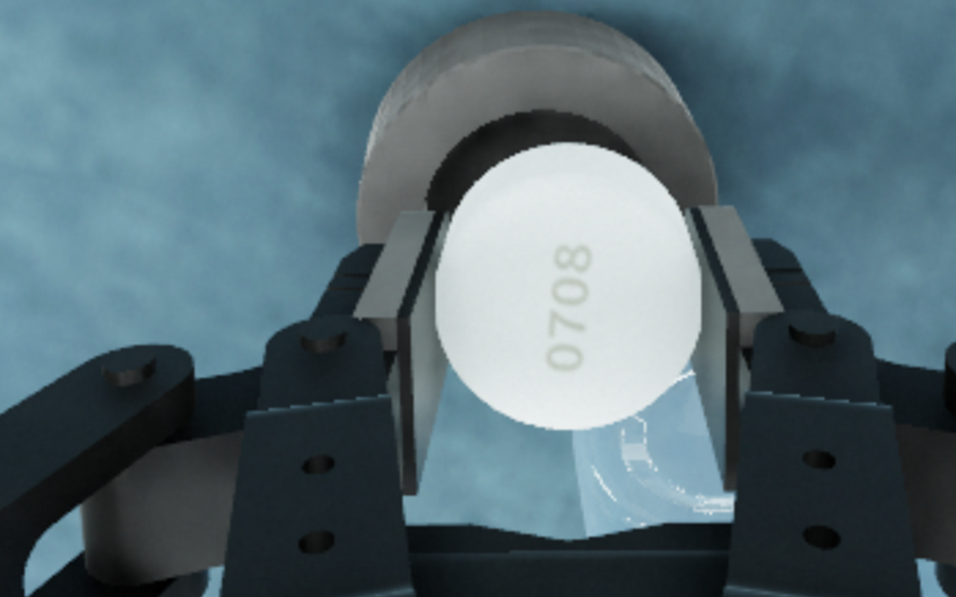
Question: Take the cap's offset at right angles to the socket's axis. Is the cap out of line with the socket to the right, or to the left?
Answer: right
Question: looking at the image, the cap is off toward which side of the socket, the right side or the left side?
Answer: the right side
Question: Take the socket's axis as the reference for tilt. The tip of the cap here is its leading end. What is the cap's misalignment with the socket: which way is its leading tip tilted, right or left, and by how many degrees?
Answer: Right, 4 degrees
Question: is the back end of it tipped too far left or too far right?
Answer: left
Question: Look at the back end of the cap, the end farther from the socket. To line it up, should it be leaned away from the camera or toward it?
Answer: Away
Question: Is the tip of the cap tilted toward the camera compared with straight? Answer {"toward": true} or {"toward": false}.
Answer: {"toward": false}
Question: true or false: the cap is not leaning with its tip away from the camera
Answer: false
